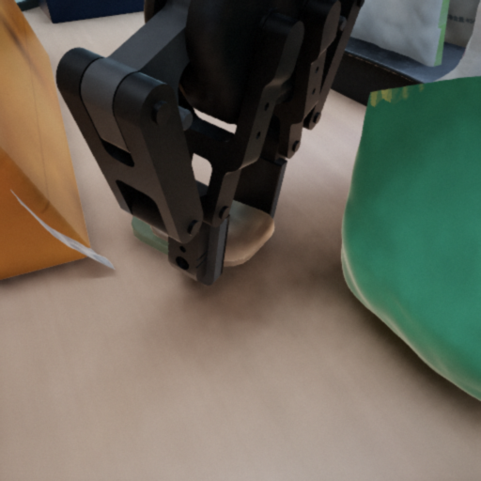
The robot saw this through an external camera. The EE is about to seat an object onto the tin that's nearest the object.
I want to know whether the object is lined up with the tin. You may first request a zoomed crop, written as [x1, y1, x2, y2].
[60, 80, 360, 380]
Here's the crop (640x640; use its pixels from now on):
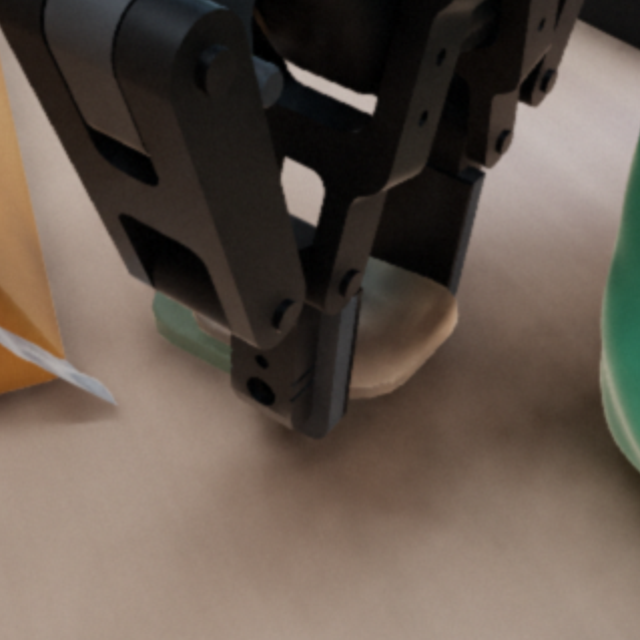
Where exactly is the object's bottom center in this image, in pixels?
[323, 315]
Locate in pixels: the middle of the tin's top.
[278, 305]
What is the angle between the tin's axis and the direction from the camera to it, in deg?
50°
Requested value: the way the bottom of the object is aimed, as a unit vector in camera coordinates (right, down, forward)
[-0.01, 0.76, 0.65]
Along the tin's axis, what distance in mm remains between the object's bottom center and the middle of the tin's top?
4.1 mm
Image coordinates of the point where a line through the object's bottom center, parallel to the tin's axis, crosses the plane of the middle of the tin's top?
[323, 329]
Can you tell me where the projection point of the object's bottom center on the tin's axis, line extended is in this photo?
[277, 291]
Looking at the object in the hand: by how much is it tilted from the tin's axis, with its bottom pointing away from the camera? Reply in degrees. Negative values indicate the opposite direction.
-1
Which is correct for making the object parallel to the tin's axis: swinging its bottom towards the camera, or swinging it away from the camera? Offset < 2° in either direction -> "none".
none
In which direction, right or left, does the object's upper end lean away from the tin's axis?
left
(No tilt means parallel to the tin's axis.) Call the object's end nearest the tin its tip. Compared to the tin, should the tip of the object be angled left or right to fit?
Left.
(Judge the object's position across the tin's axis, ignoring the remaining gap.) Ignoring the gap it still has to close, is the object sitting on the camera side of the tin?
Yes
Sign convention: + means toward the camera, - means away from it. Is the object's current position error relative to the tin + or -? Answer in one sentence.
The error is +.
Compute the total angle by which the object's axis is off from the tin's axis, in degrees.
3°
